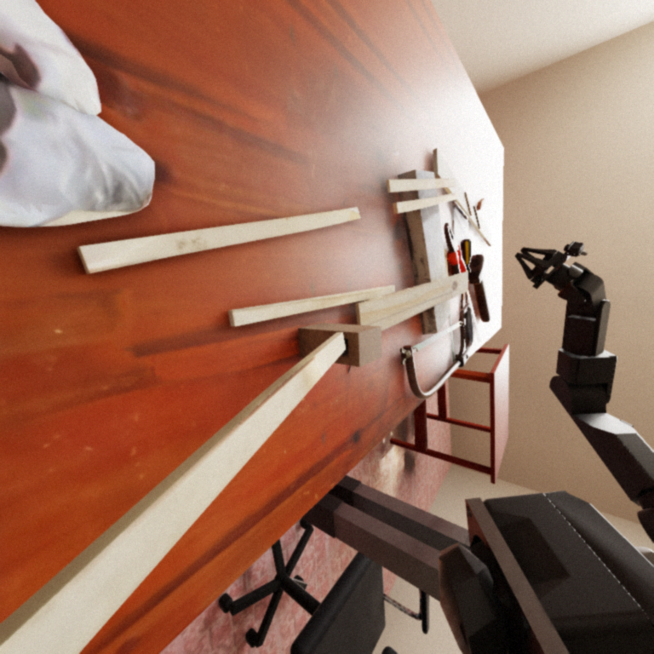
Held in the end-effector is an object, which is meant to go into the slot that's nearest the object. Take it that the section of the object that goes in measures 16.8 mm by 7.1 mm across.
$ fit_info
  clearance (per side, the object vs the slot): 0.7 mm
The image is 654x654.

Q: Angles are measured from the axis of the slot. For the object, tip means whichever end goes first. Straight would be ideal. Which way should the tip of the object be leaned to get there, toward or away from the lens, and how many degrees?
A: Toward the lens, 13°
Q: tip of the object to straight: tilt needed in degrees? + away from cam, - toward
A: -13°
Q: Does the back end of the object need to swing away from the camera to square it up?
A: Yes
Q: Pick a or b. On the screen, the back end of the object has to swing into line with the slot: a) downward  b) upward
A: b
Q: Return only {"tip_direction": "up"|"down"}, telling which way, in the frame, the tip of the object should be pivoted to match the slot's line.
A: {"tip_direction": "down"}
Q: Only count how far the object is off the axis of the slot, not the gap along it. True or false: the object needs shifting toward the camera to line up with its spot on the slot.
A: False
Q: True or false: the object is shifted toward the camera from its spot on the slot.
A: True
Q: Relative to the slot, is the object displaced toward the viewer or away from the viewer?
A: Toward the viewer
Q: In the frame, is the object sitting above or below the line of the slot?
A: Above
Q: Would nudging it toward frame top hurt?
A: Yes
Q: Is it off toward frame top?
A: Yes
